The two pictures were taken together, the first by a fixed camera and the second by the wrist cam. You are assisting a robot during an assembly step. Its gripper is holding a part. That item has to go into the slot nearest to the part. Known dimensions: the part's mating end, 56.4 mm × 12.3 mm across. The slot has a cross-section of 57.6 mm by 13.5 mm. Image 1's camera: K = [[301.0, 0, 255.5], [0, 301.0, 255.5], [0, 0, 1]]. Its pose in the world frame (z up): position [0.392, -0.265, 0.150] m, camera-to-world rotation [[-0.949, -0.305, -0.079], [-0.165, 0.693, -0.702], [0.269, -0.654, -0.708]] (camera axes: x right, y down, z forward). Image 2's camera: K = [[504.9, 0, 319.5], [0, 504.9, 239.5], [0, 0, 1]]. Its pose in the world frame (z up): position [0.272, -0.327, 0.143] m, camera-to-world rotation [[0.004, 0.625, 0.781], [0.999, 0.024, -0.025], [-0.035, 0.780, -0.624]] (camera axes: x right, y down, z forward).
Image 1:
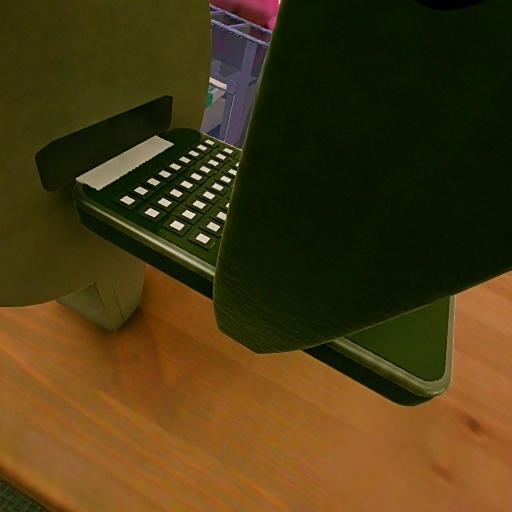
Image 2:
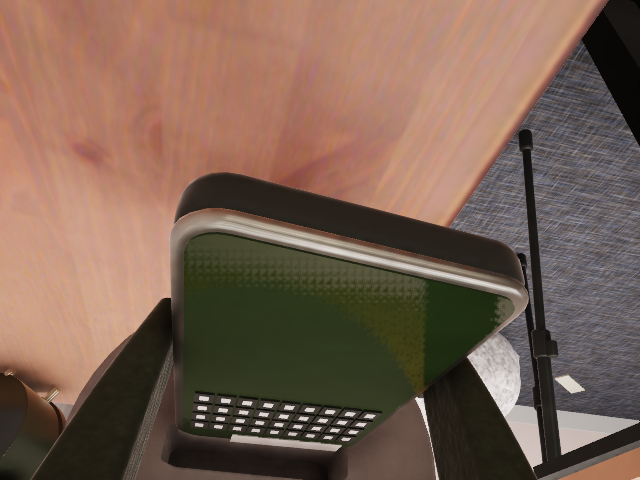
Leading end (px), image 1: (130, 163)
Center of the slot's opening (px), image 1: (120, 135)
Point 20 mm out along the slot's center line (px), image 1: (176, 163)
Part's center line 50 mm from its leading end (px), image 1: (272, 231)
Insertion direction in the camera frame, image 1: [-0.89, -0.44, 0.07]
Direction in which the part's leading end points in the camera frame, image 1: [-0.89, -0.44, 0.09]
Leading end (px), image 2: (269, 427)
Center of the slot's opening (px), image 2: (258, 451)
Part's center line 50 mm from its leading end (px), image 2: (298, 363)
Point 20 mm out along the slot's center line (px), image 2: (266, 431)
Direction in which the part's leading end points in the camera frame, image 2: [-0.22, 0.59, 0.78]
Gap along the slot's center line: 5.2 mm
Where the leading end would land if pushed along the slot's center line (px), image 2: (267, 432)
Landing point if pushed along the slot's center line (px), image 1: (116, 156)
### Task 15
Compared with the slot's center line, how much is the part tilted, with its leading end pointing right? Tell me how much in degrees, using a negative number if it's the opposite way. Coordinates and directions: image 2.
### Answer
-1
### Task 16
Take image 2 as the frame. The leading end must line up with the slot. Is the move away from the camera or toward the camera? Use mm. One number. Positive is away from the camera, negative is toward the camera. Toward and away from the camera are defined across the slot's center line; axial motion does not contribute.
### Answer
-6.5
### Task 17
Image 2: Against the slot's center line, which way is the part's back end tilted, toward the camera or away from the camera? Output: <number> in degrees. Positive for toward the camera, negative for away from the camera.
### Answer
1
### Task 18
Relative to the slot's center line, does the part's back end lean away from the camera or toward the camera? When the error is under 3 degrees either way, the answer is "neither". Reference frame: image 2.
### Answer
neither
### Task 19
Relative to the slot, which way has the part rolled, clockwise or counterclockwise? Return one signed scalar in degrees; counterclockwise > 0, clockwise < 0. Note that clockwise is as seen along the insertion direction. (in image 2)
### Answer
1
